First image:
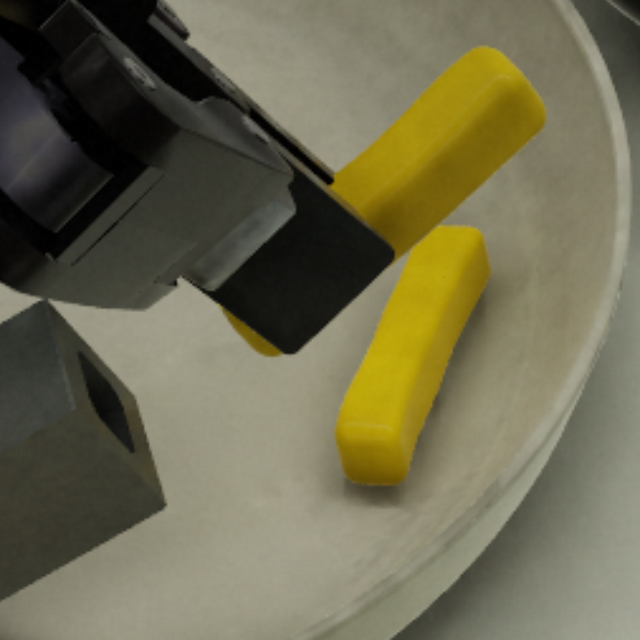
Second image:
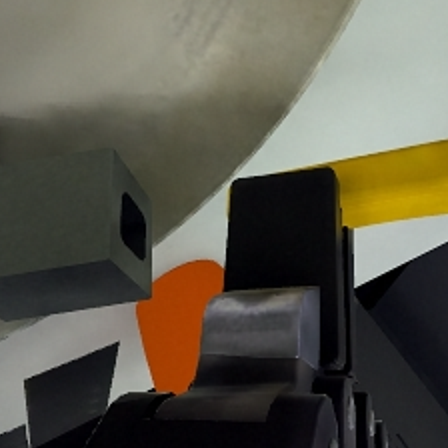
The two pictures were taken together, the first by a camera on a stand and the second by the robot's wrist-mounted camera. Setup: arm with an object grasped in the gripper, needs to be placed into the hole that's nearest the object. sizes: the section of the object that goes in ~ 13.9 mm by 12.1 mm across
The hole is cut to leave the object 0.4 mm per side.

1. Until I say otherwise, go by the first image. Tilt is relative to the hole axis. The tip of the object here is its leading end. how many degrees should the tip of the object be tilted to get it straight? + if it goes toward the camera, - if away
-4°

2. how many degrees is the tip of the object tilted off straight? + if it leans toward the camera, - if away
+4°

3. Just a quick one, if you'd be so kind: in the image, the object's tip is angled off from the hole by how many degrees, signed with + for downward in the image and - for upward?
+11°
